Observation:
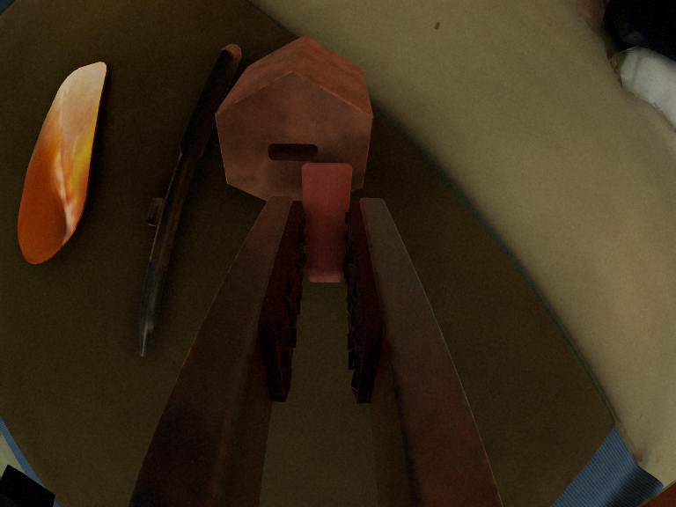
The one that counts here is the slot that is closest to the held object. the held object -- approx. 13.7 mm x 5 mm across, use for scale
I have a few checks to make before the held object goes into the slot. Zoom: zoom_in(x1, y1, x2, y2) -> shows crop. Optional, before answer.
zoom_in(220, 90, 450, 320)
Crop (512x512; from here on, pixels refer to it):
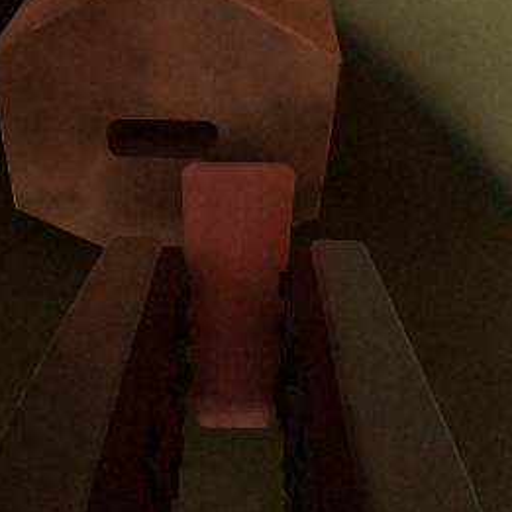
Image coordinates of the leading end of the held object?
(238, 172)
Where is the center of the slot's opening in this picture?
(162, 139)
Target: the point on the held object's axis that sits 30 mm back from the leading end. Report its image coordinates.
(235, 384)
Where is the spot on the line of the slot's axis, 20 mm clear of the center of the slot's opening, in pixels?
(145, 236)
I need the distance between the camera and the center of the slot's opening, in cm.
9.7 cm
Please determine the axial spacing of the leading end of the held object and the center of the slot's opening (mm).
8 mm
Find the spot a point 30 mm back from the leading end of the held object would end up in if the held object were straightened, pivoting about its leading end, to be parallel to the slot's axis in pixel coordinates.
(233, 359)
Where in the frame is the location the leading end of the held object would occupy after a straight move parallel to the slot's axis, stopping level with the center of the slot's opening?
(239, 138)
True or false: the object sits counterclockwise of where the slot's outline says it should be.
True.
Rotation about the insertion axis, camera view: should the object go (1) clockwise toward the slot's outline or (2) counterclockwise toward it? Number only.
1
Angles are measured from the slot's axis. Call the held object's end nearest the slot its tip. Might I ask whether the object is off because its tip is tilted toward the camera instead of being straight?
Yes
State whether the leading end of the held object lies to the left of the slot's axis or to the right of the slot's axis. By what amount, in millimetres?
right, 10 mm
